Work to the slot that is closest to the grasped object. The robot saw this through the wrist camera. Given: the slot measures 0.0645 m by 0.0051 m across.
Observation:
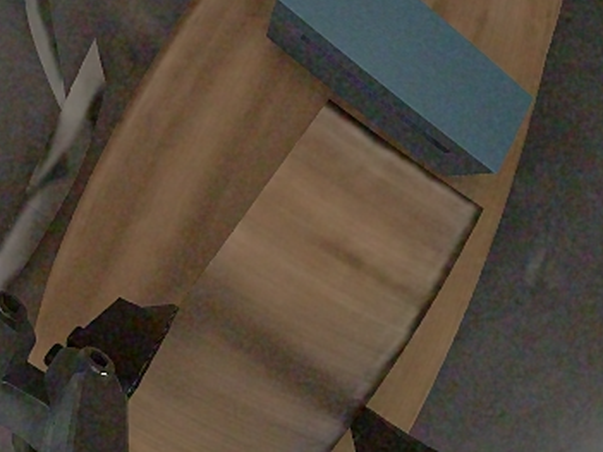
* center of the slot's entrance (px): x=376, y=97
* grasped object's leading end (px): x=408, y=158
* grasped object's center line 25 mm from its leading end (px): x=366, y=225
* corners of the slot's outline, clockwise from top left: x=302, y=33, x=451, y=152, x=444, y=153, x=300, y=38
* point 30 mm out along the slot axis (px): x=324, y=169
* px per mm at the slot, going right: 3.0
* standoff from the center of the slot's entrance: 13 mm
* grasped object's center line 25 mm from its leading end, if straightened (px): x=365, y=224
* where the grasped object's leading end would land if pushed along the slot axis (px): x=428, y=126
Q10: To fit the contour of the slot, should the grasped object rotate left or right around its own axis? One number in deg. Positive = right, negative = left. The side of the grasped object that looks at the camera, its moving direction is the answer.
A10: 2.7
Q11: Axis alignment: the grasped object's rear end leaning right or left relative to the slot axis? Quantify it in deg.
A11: 1.1 degrees right
